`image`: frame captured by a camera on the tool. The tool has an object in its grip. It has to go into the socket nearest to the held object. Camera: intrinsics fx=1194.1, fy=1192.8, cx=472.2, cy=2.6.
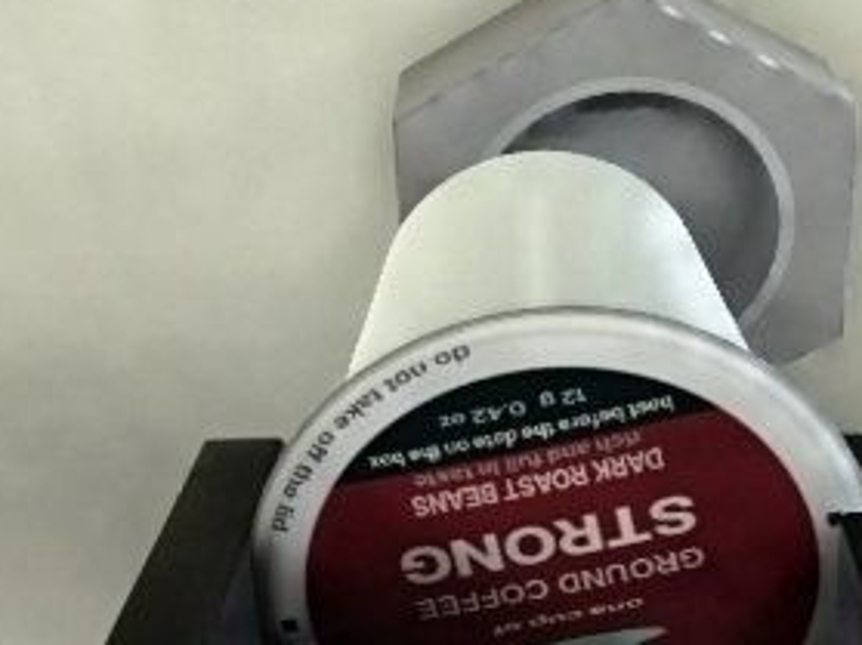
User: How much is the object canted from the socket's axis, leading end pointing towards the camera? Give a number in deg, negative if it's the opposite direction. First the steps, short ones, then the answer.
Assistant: If it were straight, the object would be seen about 32° from end-on
It's seen about 32° from end-on
Its rear end leans 32 - 32 = 0°
Answer: 0

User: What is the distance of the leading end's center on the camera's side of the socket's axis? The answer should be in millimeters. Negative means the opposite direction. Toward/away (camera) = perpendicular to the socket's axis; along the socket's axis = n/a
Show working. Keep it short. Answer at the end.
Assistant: Leading end at [540, 288], socket at [625, 234]
Gap along the axis ≈ 14.7 mm
Pushed straight in, it lands at [534, 225]
Its miss has a component of 22.4 px closer to the camera
Scale that way ≈ 6.98 px/mm
Offset = 22.4 / 6.98 = 3.2 mm
Answer: 3.2

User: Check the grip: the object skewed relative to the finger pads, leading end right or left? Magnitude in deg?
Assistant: 3 degrees left

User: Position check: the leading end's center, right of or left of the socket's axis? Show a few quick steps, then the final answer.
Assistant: Leading end at [540, 288], socket at [625, 234]
Gap along the axis ≈ 14.7 mm
Pushed straight in, it lands at [534, 225]
Its miss has a component of 87.9 px left
Scale that way ≈ 7.91 px/mm
Offset = 87.9 / 7.91 = 11.1 mm
Answer: Left

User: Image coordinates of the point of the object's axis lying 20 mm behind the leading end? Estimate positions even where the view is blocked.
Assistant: [549, 397]

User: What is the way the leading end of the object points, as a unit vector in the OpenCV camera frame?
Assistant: [0.01, -0.31, 0.95]

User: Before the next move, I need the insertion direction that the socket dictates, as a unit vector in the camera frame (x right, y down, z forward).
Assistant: [0.01, -0.32, 0.95]

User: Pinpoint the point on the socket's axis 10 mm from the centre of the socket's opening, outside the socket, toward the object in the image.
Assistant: [634, 276]

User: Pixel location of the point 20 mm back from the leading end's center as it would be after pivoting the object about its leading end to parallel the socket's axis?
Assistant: [549, 399]

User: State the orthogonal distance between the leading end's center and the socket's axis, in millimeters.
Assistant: 11.6
